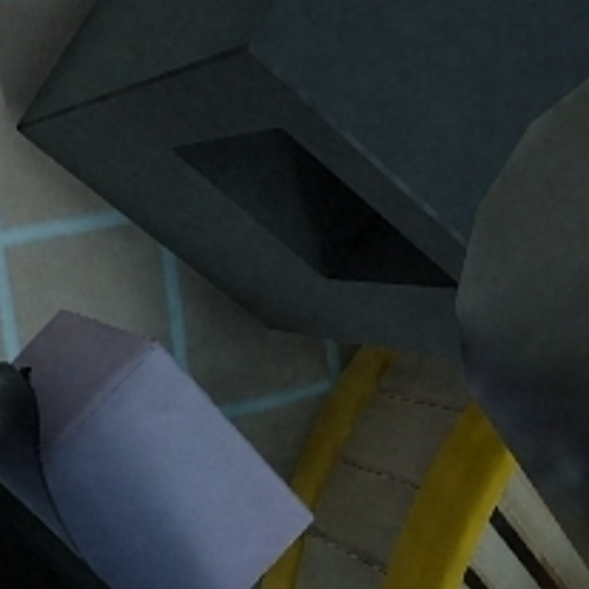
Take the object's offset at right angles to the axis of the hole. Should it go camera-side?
No.
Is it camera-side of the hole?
Yes.
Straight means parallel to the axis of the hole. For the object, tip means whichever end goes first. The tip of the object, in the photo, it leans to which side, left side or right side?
right
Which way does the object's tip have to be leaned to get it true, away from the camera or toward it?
Toward
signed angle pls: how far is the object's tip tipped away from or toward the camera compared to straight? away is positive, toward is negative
+4.8°
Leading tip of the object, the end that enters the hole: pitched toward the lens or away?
Away
